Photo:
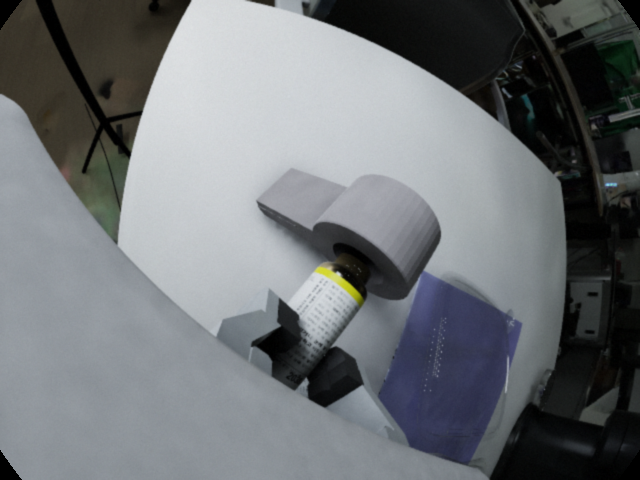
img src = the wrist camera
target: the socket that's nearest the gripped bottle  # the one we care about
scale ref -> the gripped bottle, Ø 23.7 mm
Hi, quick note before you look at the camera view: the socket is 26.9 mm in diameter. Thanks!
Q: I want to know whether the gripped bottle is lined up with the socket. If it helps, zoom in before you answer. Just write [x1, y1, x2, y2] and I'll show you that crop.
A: [190, 190, 410, 410]
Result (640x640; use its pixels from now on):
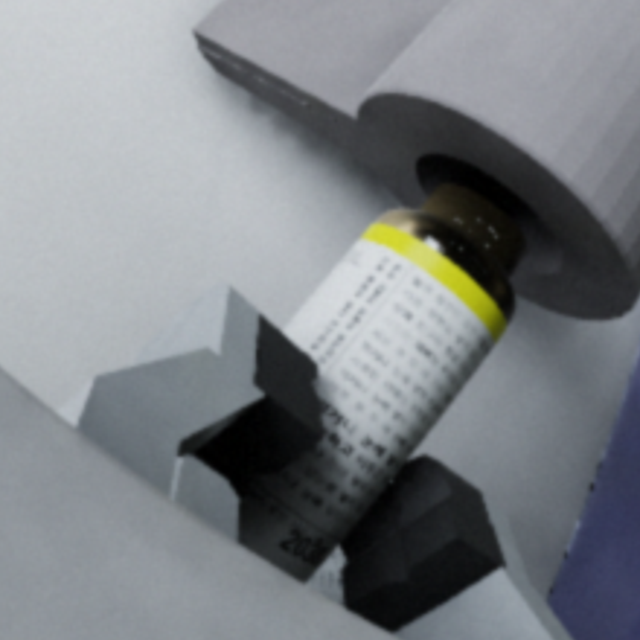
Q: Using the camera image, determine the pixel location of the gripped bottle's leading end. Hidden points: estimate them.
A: (481, 221)
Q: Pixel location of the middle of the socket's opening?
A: (486, 216)
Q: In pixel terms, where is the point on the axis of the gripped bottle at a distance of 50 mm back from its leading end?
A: (254, 503)
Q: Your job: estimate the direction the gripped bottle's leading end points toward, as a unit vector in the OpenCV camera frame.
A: [0.62, -0.72, 0.33]
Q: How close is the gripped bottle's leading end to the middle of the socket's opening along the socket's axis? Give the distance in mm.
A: 3.0 mm
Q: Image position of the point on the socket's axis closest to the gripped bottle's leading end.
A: (475, 231)
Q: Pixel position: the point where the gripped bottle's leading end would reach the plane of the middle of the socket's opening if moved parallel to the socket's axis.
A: (493, 205)
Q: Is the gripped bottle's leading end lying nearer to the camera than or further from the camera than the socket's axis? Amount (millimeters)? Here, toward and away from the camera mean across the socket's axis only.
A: nearer, 5.1 mm
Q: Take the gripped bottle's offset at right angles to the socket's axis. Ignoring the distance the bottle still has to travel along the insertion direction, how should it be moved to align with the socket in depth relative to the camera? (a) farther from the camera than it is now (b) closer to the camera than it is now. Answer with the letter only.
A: a
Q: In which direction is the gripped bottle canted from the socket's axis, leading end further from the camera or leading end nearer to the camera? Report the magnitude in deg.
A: nearer, 1°
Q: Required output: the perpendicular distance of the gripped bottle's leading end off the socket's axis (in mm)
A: 5.1 mm
